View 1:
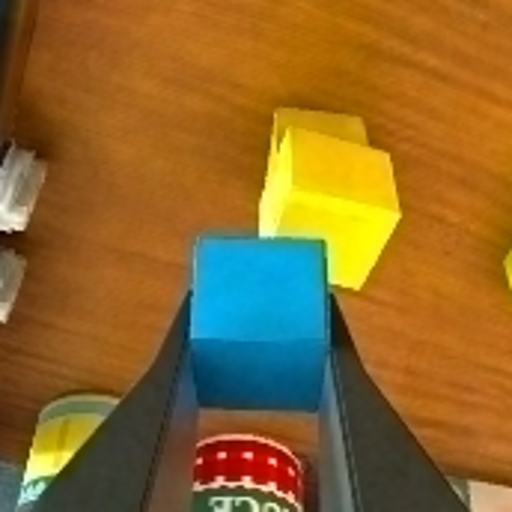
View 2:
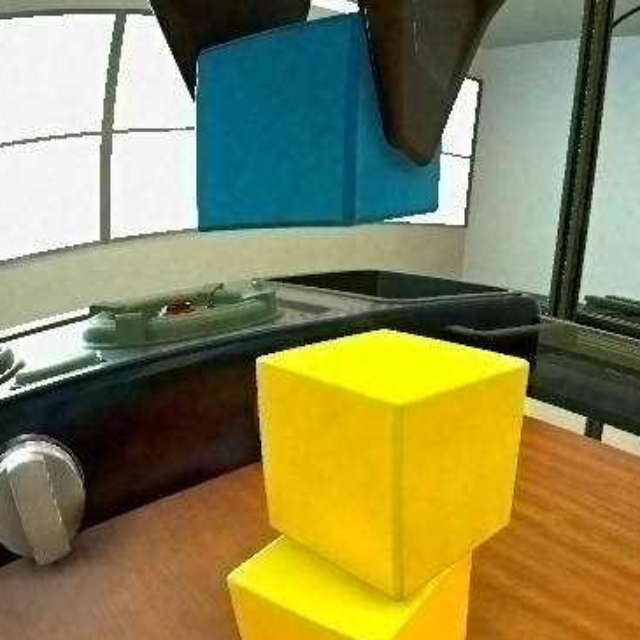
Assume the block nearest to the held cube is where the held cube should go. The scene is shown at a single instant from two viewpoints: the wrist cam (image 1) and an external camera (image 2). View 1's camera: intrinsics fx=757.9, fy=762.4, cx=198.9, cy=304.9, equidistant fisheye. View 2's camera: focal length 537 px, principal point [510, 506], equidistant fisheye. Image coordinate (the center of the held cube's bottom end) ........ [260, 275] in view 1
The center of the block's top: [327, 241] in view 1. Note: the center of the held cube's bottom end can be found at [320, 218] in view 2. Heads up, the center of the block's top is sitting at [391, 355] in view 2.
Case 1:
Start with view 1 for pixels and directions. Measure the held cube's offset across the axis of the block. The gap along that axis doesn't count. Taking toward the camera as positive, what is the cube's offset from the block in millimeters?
6.8 mm
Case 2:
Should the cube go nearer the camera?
No
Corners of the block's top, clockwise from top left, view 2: [249, 357], [385, 327], [532, 359], [402, 402]
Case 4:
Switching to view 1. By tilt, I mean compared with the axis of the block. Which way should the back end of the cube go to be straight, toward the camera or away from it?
Toward the camera, by 6°.
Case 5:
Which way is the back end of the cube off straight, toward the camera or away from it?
Away from the camera, by 6°.
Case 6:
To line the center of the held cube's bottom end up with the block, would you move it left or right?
Right
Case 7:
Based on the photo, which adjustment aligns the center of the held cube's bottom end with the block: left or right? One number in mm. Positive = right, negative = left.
17.0
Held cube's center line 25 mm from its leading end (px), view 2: [324, 68]
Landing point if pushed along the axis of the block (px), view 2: [318, 336]
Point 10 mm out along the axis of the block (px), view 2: [394, 287]
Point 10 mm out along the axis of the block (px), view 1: [329, 267]
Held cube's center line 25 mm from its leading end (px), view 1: [257, 362]
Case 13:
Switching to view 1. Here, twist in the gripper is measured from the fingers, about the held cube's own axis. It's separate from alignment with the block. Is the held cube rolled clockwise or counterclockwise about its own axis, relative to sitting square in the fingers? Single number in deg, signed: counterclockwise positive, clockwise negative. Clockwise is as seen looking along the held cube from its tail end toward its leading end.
-1
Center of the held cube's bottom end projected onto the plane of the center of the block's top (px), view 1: [262, 222]
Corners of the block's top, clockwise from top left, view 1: [289, 185], [402, 215], [361, 292], [256, 267]
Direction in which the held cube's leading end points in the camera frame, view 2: [-0.08, 0.82, 0.57]
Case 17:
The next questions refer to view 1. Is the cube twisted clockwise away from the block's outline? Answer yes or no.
No
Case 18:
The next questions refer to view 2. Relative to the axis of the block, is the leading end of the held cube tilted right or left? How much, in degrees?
Right, 3 degrees
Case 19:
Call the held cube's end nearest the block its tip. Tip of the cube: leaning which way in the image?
Right
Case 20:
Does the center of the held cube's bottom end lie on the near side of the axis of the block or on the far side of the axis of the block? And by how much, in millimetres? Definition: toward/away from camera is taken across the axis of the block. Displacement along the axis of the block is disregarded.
Far side, 14.2 mm
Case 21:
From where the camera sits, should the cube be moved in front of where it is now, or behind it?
in front
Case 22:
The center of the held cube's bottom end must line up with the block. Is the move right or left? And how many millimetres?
Right, 11.6 mm
